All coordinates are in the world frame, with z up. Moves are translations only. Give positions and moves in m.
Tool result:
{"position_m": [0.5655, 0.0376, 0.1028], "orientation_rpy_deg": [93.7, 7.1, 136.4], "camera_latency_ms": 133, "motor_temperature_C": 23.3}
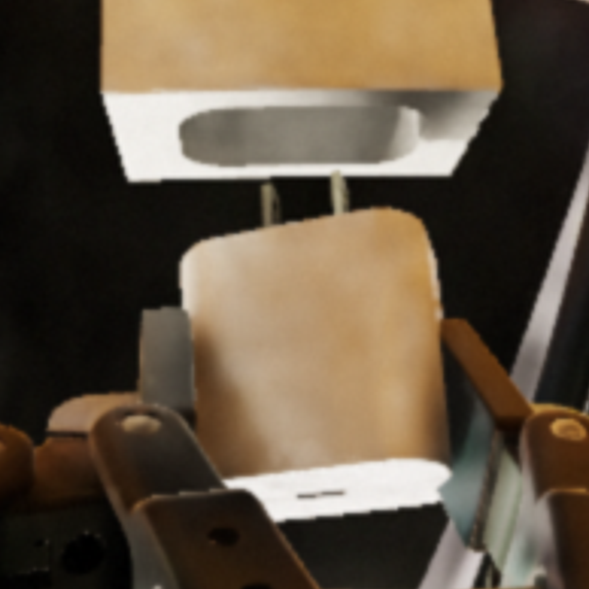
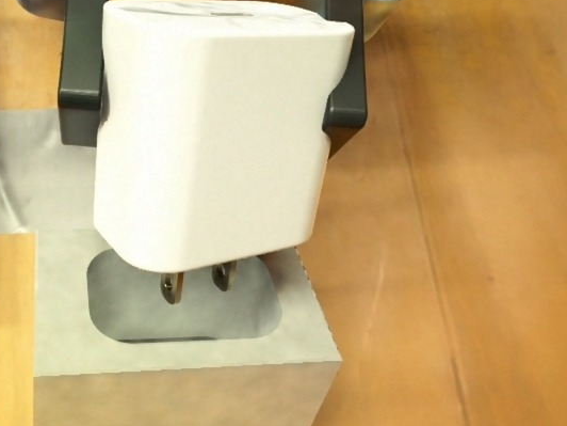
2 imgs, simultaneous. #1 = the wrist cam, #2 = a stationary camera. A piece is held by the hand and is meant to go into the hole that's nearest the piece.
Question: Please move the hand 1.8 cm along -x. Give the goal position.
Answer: [0.5475, 0.0376, 0.1028]
